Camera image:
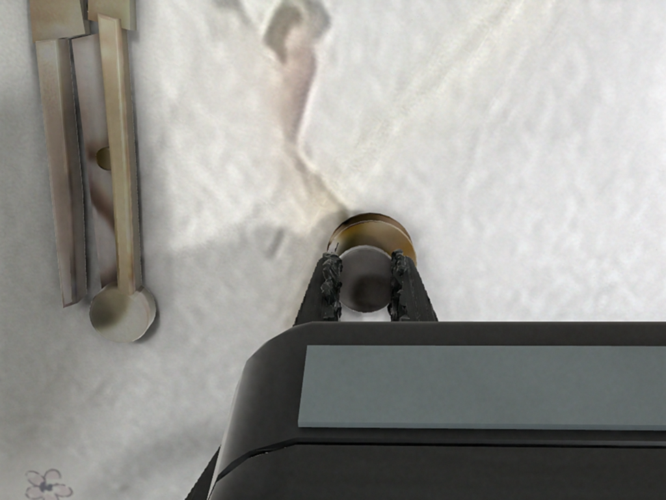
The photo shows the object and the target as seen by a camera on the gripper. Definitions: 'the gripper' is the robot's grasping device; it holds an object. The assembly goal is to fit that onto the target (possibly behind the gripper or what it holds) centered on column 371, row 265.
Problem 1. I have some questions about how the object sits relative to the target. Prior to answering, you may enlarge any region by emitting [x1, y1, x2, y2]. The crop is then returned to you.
[300, 210, 470, 380]
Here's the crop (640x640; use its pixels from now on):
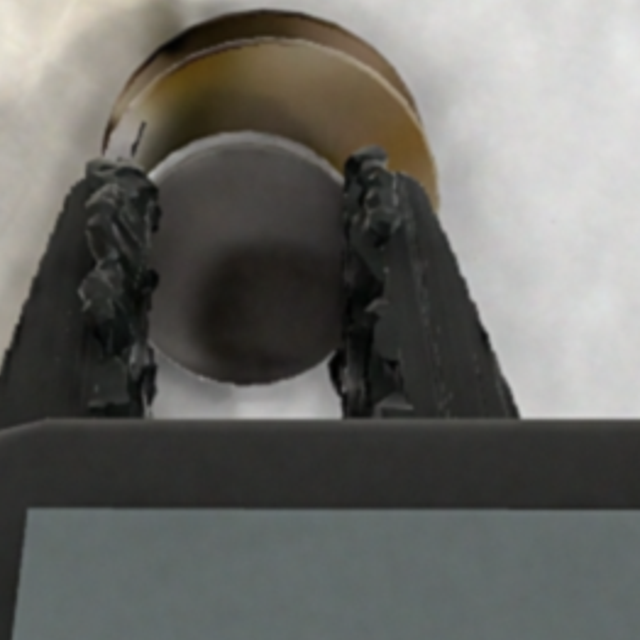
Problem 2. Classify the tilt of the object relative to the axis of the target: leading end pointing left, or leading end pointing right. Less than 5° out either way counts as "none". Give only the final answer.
none
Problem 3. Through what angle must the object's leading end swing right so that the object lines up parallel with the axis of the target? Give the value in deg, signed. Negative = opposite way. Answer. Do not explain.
-0.4
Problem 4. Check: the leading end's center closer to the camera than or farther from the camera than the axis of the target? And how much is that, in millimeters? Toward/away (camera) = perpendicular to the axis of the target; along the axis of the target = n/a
farther, 2.6 mm
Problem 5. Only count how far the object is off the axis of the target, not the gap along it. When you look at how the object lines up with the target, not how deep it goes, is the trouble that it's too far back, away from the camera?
Yes
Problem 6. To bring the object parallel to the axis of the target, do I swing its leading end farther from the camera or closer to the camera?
closer
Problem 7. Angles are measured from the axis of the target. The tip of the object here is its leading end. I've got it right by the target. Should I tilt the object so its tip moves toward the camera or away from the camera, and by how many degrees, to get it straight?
Tip toward the camera, 5.0°
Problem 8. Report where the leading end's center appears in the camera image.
(244, 250)
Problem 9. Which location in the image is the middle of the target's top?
(268, 206)
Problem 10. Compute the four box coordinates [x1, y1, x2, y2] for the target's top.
[98, 41, 439, 363]
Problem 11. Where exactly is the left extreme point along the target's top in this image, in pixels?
(96, 221)
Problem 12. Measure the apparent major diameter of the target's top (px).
343 px
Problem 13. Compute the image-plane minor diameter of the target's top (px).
321 px
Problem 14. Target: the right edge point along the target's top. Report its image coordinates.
(441, 192)
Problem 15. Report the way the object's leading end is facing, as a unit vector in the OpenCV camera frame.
[0.04, -0.24, 0.97]
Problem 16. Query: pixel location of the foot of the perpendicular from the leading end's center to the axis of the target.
(268, 213)
